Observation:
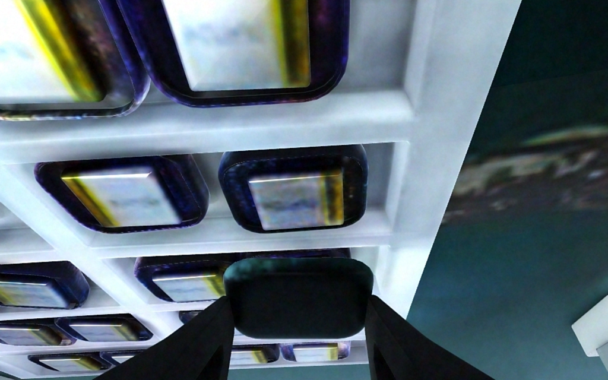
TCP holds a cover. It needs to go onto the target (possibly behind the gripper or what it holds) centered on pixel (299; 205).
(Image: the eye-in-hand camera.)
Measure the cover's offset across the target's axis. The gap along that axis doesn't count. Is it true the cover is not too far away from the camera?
No

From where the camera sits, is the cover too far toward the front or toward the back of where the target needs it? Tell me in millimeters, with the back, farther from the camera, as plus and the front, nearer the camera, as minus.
+19.2 mm

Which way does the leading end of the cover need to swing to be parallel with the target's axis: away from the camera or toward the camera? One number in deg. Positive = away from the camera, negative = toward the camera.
-13

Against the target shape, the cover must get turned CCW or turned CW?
CCW

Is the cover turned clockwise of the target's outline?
Yes.

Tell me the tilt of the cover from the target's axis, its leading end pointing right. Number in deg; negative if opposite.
1

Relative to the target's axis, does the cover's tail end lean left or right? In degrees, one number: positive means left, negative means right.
1

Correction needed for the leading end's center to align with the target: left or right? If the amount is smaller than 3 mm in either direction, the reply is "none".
none

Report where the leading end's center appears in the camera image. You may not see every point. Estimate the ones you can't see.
(299, 299)

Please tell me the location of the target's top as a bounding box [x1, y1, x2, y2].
[245, 173, 344, 232]

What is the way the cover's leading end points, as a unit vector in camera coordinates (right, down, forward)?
[0.00, -0.58, 0.82]

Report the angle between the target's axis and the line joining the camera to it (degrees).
51

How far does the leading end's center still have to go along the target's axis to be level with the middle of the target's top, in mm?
23.3 mm

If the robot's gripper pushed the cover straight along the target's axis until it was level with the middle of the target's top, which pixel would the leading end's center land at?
(298, 238)
